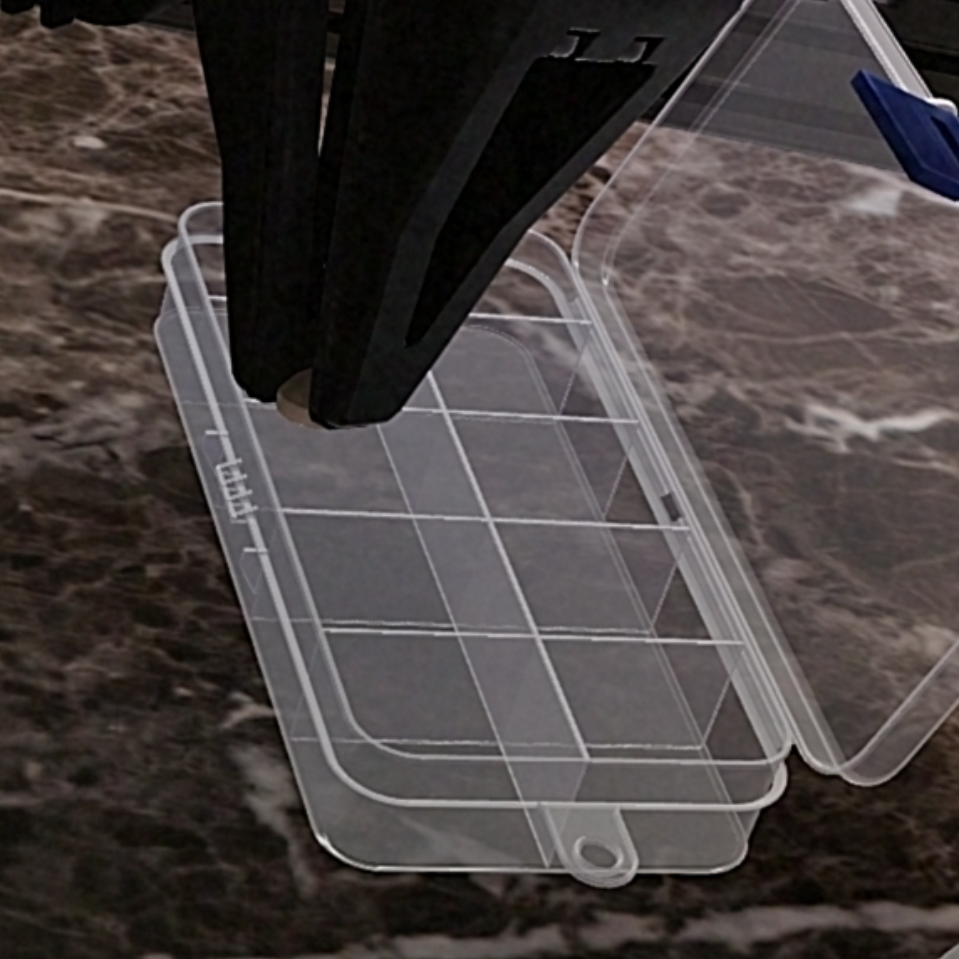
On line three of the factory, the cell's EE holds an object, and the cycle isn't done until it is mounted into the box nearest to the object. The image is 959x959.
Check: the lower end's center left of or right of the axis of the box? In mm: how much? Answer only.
Left, 8.1 mm

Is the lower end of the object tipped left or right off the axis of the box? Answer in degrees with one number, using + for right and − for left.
+7.9

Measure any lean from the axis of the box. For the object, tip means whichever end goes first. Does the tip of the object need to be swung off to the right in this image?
No.

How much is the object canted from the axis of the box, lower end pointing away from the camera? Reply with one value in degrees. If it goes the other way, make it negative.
-3.5

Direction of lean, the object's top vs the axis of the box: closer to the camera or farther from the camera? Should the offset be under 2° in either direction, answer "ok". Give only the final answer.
Farther
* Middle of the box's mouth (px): (364, 459)
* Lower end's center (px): (317, 416)
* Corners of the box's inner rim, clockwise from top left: (244, 401), (443, 412), (486, 517), (280, 508)
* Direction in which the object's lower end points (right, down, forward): [-0.13, 0.85, 0.51]
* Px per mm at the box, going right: 7.1

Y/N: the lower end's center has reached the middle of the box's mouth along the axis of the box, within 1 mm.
No
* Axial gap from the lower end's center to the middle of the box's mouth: 4.8 mm
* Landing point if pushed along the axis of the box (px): (309, 443)
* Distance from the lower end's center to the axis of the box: 8.1 mm
